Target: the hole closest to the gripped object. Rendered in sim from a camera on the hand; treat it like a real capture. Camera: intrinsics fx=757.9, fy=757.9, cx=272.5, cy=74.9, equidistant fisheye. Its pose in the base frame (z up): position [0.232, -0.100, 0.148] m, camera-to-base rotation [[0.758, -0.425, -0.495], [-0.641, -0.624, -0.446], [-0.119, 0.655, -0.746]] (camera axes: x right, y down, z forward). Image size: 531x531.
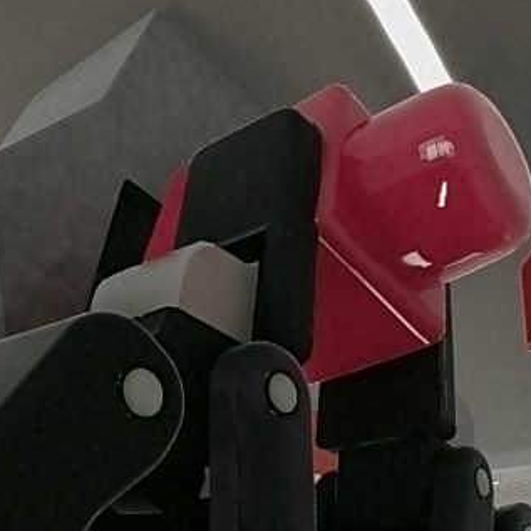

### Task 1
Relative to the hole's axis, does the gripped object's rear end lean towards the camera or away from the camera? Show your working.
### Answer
If it were straight, the gripped object would be seen about 50° from end-on
It's seen about 52° from end-on
Its rear end leans 52 - 50 = 2° away from the camera, so its leading end points towards the camera
So: away

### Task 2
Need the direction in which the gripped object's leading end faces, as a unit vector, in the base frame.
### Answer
[-1.00, 0.00, 0.05]

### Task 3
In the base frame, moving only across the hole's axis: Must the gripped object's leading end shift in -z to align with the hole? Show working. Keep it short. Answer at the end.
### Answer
Move down in the image ≈ -1.6 mm, along [0.00, -0.70, 0.72]
Move away from the camera ≈ 4.9 mm, along [0.00, -0.72, -0.70]
z: -1.6 × 0.72 + 4.9 × -0.7 = -4.6 mm
So: yes

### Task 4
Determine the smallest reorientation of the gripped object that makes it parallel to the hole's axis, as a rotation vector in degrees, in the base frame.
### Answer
[0, -3, 0]

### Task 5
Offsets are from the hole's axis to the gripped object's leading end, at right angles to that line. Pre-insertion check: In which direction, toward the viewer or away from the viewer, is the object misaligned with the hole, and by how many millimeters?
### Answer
Toward the viewer, 4.9 mm

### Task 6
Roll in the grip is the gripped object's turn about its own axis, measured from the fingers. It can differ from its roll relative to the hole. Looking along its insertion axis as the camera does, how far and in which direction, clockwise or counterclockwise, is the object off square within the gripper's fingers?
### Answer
It's 10° clockwise off square in the fingers.

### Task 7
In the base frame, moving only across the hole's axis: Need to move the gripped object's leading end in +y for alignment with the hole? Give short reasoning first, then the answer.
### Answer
Move down in the image ≈ -1.6 mm, along [0.00, -0.70, 0.72]
Move away from the camera ≈ 4.9 mm, along [0.00, -0.72, -0.70]
y: -1.6 × -0.7 + 4.9 × -0.72 = -2.4 mm
So: no

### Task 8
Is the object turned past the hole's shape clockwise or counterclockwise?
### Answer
clockwise

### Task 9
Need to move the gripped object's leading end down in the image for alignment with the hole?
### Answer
no

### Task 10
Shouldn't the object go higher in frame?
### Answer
Yes

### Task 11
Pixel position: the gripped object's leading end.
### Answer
(214,286)

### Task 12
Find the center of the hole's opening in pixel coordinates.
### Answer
(170,293)

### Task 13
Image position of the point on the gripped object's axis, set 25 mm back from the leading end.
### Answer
(328,236)

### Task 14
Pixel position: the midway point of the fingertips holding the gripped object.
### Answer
(327,191)

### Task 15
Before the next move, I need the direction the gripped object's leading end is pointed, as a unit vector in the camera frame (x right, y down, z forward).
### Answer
[-0.76, 0.46, 0.46]

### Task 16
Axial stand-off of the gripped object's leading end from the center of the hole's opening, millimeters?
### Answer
15.3 mm

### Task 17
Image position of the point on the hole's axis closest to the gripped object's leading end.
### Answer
(228,271)

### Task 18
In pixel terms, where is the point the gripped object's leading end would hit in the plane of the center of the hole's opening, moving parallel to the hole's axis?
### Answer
(156,306)
